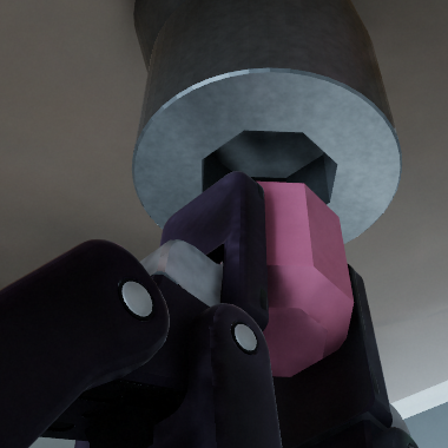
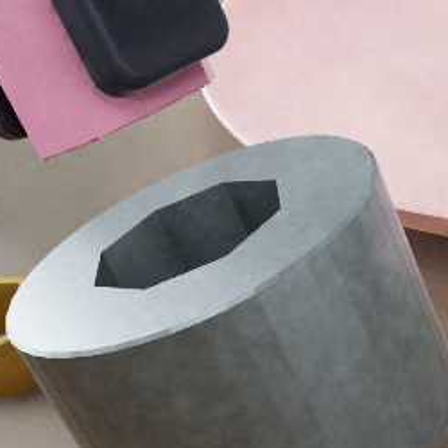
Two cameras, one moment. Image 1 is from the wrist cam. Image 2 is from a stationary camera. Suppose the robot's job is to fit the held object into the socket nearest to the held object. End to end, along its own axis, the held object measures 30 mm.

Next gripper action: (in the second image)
Swing the held object's tail end 10° to the near side, pivoting on its leading end. Move the held object 3.2 mm to the near side. Then slide it straight in.

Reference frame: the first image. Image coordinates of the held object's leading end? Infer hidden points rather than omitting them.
[270, 234]

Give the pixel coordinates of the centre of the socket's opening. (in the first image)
[268, 182]

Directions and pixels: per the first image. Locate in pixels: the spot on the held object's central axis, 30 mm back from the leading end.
[274, 343]

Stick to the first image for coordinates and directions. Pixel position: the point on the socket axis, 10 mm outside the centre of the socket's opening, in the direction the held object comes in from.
[269, 212]

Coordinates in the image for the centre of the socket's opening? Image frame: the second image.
[187, 231]

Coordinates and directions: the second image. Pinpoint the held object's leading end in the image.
[131, 117]

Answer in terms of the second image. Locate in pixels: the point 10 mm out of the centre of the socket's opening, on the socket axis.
[159, 177]

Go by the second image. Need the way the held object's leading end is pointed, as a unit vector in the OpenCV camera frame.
[0.40, 0.86, 0.32]

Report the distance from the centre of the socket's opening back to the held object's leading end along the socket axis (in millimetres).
19.3 mm

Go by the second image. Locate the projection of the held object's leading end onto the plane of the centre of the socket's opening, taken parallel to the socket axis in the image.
[185, 224]

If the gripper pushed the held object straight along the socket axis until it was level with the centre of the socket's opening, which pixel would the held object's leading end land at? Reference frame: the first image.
[268, 172]

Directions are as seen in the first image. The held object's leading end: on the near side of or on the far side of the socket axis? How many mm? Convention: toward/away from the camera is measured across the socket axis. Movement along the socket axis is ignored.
Near side, 3.2 mm

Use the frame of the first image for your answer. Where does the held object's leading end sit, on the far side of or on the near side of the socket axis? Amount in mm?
Near side, 3.2 mm
